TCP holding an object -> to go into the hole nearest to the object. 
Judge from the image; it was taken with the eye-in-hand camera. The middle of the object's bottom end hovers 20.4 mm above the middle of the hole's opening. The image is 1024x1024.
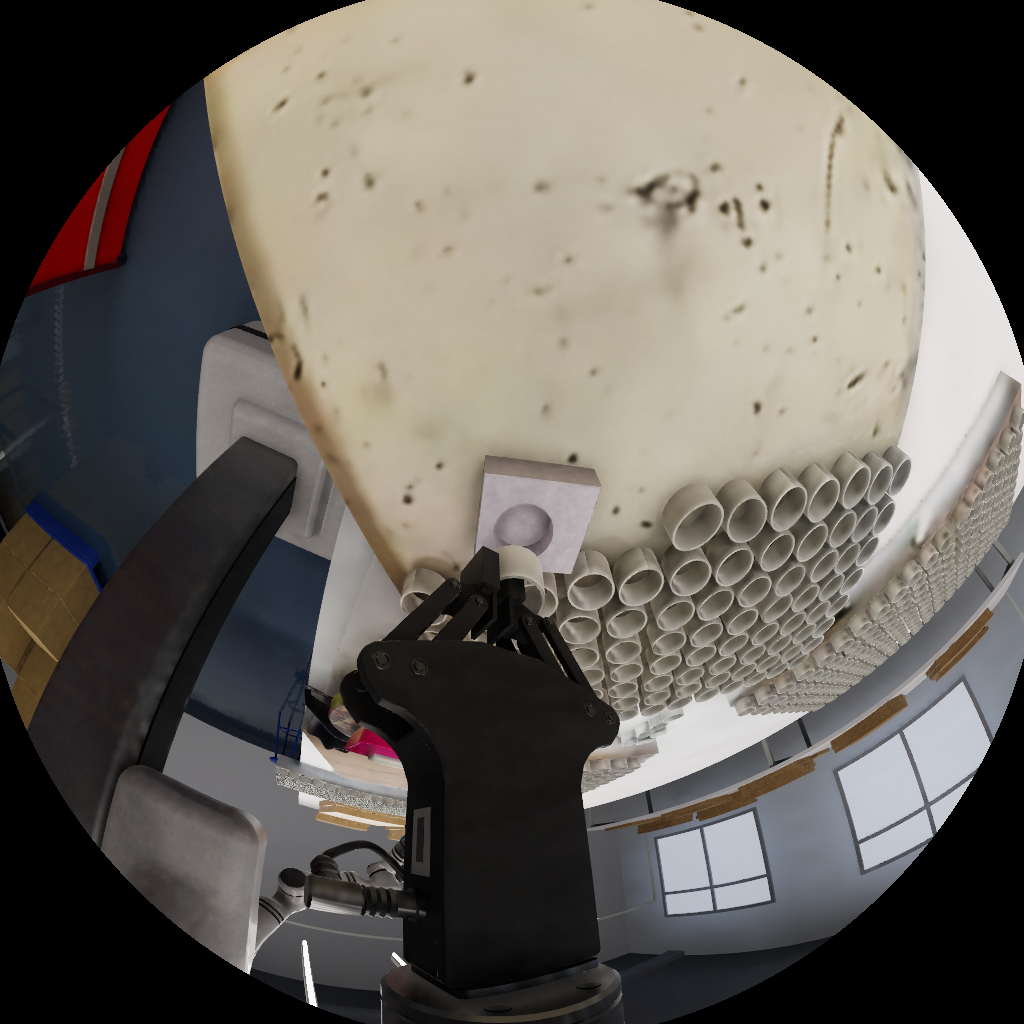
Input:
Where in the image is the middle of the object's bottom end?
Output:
(510, 573)
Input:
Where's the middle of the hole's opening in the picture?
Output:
(523, 533)
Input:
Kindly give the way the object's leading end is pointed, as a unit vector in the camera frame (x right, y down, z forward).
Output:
[-0.03, -0.59, 0.81]
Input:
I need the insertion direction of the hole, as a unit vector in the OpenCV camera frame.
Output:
[-0.03, -0.60, 0.80]
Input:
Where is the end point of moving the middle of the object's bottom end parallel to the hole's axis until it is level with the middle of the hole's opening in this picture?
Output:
(509, 543)
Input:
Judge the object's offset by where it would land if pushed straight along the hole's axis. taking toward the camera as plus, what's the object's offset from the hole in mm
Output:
-5.5 mm
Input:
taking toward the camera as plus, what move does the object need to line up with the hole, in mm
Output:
+5.5 mm
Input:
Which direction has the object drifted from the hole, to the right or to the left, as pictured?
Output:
It has drifted to the left.
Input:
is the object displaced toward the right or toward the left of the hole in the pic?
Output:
toward the left
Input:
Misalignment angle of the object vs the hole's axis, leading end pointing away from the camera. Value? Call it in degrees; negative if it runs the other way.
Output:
1
